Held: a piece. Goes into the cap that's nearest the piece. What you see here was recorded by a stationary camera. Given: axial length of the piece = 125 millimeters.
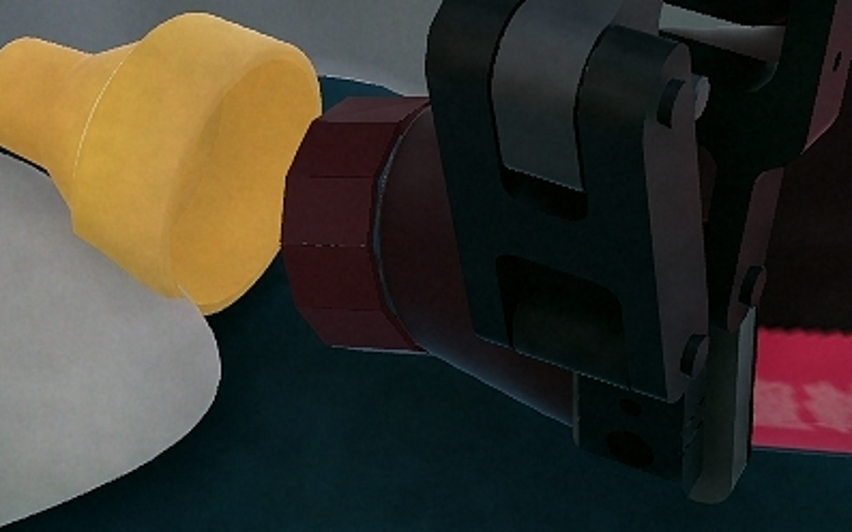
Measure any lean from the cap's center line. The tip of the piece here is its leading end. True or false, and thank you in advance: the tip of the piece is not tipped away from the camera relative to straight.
False
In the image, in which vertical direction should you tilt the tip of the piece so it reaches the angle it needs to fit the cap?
Up
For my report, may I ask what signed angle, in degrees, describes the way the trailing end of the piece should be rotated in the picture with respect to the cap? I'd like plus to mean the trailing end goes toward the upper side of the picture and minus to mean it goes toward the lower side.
-16°
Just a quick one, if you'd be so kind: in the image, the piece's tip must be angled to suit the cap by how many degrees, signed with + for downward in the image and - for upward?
-16°
